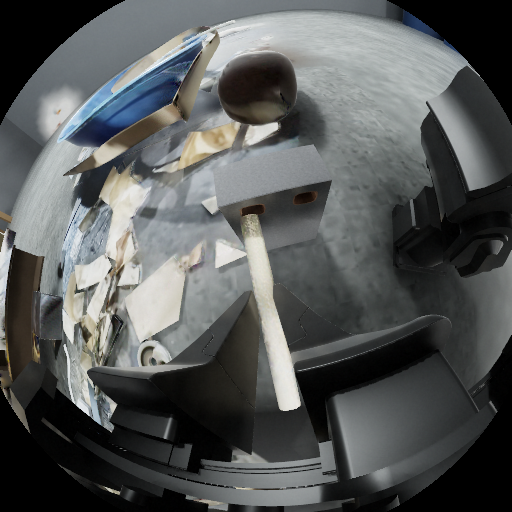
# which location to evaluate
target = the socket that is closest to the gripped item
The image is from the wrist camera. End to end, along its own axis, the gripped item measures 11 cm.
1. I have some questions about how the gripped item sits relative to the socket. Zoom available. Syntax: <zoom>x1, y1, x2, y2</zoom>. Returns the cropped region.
<zoom>190, 190, 290, 290</zoom>
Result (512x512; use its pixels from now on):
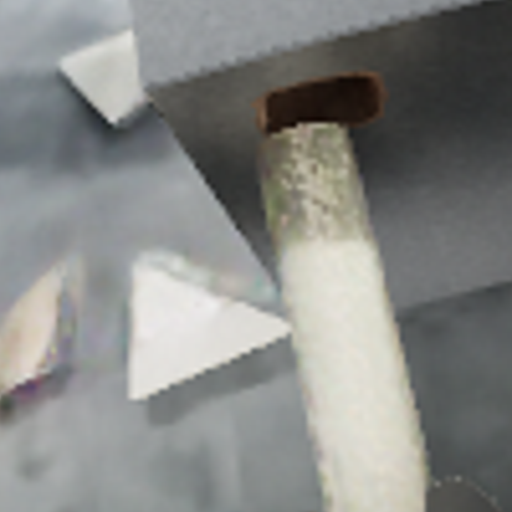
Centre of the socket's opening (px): (321, 107)
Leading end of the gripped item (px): (301, 140)
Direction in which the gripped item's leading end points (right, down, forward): [-0.20, -0.92, 0.33]
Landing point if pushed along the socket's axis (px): (299, 130)
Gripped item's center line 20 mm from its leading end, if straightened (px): (335, 296)
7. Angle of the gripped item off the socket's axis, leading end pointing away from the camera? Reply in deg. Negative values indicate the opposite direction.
1.4
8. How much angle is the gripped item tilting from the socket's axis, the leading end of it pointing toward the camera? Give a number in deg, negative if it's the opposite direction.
-1.4
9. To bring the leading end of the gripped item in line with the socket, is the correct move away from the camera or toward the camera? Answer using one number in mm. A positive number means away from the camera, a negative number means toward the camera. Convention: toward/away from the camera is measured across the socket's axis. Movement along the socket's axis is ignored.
-4
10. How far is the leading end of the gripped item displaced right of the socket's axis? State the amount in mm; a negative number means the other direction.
-3
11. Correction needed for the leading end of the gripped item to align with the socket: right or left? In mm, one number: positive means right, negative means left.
3
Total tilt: 1.5 deg
